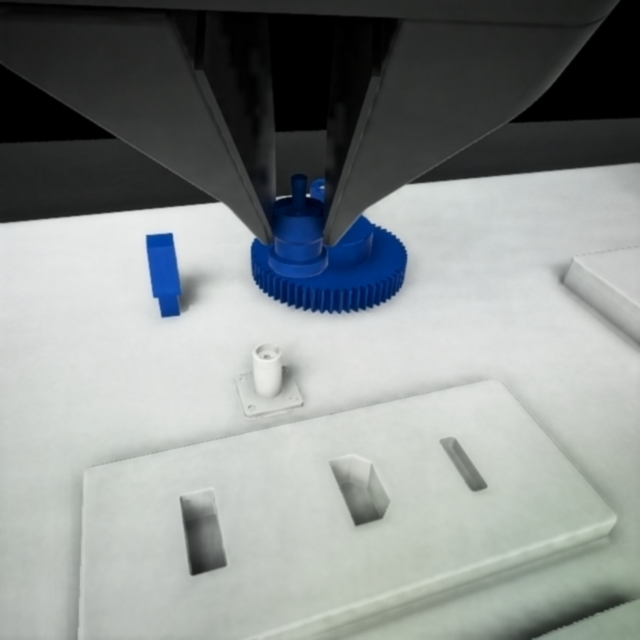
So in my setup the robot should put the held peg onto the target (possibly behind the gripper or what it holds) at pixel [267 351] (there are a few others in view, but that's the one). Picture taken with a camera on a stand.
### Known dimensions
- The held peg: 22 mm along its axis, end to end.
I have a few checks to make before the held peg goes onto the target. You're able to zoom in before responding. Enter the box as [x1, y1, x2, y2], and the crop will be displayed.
[130, 150, 420, 440]
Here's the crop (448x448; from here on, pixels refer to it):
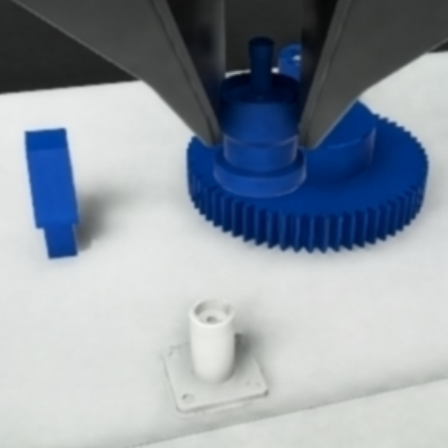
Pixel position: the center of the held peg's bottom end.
[259, 175]
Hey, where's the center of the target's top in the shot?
[211, 310]
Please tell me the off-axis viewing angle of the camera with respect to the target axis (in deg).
49.9°
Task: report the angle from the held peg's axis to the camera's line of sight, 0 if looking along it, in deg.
61.4°
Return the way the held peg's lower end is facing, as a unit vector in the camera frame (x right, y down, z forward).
[-0.03, 0.82, 0.57]
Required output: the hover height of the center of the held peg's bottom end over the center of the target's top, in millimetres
32.2 mm
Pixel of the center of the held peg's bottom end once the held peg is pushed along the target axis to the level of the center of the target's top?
[257, 330]
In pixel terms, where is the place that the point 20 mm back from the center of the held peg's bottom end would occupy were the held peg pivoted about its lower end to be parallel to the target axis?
[261, 53]
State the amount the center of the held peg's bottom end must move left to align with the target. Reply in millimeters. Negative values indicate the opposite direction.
8.2
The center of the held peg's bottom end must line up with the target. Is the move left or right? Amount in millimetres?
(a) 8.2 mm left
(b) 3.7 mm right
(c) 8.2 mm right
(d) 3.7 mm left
a
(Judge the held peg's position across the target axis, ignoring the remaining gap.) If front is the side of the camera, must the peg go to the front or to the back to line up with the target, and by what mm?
To the back, 5.7 mm.
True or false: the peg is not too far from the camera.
True
